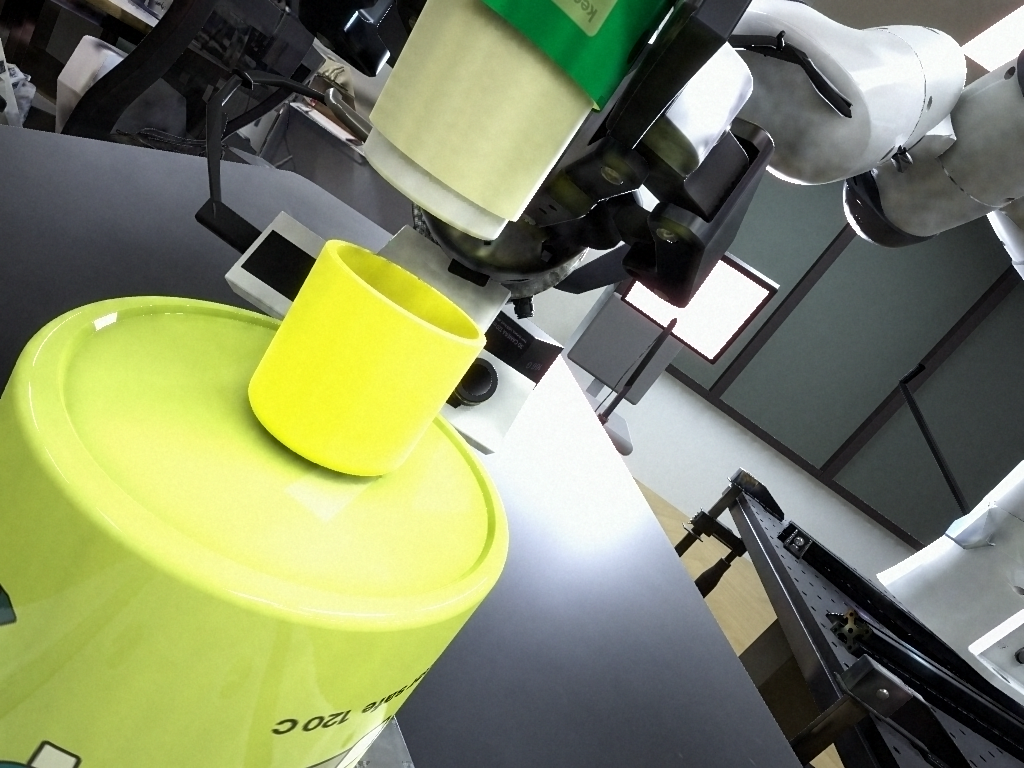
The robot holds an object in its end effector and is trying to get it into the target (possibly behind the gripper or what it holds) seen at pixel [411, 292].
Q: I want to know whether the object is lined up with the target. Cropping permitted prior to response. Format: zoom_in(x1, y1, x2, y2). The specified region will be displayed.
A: zoom_in(240, 0, 700, 460)
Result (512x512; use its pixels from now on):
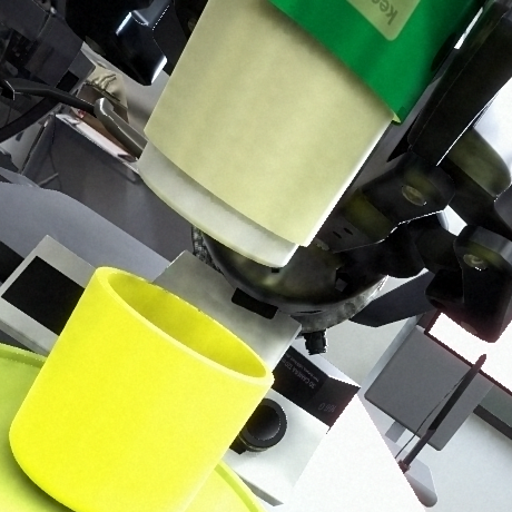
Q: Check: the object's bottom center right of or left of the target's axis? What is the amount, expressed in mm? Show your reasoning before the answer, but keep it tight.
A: Bottom at (213, 218), target at (191, 325)
Gap along the axis ≈ 15.1 mm
Pushed straight in, it lands at (161, 305)
Its miss has a component of 35.6 px left
Scale that way ≈ 6.79 px/mm
Offset = 35.6 / 6.79 = 5.2 mm
So: 5.2 mm left
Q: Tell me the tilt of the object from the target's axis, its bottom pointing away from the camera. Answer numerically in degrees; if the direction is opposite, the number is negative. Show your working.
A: If it were straight, the object would be seen about 88° from end-on
It's seen about 80° from end-on
Its top leans 88 - 80 = 8° closer to the camera, so its bottom points farther from the camera
So: 8
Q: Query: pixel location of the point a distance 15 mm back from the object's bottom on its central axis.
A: (269, 123)
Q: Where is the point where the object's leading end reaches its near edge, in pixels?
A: (201, 232)
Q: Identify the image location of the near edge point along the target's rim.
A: (182, 344)
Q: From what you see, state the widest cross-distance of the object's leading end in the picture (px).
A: 179
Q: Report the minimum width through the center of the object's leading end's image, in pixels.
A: 32
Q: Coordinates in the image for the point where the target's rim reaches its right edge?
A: (266, 372)
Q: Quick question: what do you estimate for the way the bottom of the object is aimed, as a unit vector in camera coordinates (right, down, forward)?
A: [-0.57, 0.73, 0.37]
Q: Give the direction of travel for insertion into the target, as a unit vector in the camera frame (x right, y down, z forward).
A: [-0.56, 0.79, 0.24]
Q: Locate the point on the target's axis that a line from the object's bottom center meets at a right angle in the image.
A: (243, 240)
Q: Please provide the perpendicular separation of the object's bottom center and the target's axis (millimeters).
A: 5.3
